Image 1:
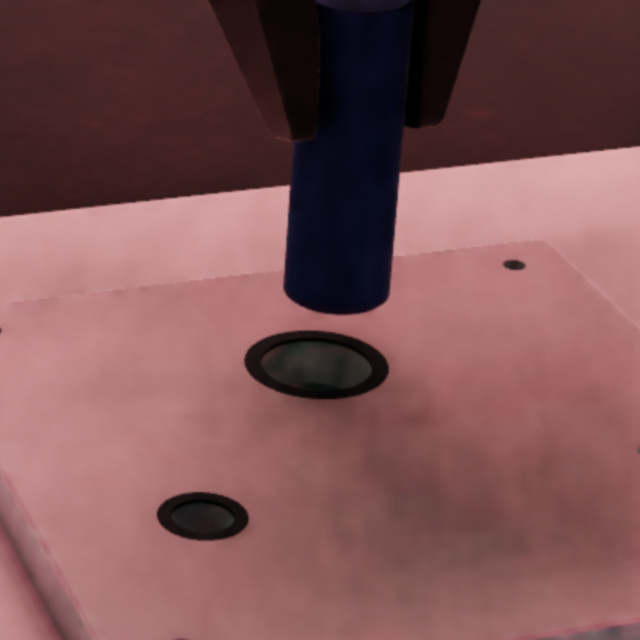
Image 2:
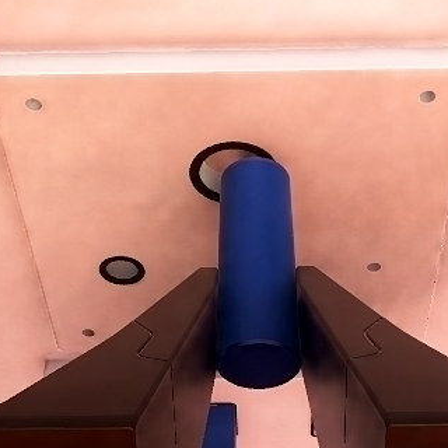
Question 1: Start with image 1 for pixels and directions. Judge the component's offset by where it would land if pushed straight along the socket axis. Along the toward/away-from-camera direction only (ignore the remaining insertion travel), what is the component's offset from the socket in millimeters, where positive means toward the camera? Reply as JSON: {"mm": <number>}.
{"mm": -8.0}

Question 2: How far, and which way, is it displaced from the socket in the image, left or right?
2.2 mm right
